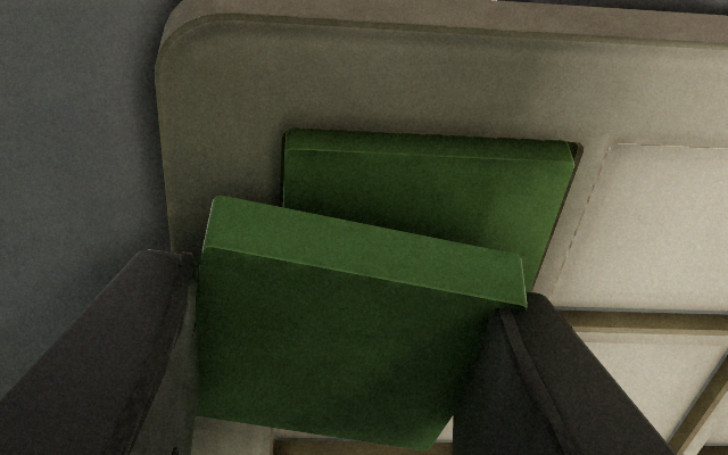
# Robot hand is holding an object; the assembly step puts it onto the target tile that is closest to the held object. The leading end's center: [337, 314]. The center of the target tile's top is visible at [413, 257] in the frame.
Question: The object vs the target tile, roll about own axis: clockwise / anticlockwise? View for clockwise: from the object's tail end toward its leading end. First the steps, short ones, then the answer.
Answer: Across its leading end, its midline runs from [196, 289] to [469, 338]
Matched to the target tile, that would run from [195, 303] to [475, 325]
So it's rolled about 9° clockwise
Final answer: clockwise
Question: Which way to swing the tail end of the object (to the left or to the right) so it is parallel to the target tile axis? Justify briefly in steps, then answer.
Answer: Leading end at [337, 314]
10 mm back along its center line: [330, 414]
If it were straight, that would be at [339, 410]
The difference has a component of 8.9 px to the left
At about 12.35 px/mm, that's 8.9 / 12.35 = 0.7 mm
Its tail end leans asin(0.7 / 10) = 4° that way, so its leading end points to the right
Final answer: right
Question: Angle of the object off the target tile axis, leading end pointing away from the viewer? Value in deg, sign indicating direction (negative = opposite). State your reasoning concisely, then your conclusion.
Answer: If it were straight, the object would be seen about 51° from end-on
It's seen about 54° from end-on
Its tail end leans 54 - 51 = 3° away from the viewer, so its leading end points toward the viewer
Final answer: -3
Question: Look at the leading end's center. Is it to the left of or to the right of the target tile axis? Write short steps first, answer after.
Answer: Leading end at [337, 314], target tile at [413, 257]
Gap along the axis ≈ 6.7 mm
Pushed straight on, it lands at [335, 260]
Its miss has a component of 77.4 px to the left
Scale that way ≈ 10.52 px/mm
Offset = 77.4 / 10.52 = 7.4 mm
Final answer: left
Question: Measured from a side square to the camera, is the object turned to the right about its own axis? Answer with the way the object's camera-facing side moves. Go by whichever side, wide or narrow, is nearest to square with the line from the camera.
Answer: yes
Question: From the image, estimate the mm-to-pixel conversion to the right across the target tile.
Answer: 10.5
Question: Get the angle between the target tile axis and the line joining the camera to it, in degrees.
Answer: 47
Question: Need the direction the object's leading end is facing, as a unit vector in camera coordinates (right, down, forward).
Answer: [0.03, -0.74, 0.67]
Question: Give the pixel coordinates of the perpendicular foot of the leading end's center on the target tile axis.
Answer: [419, 311]
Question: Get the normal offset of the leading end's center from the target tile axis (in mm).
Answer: 7.4
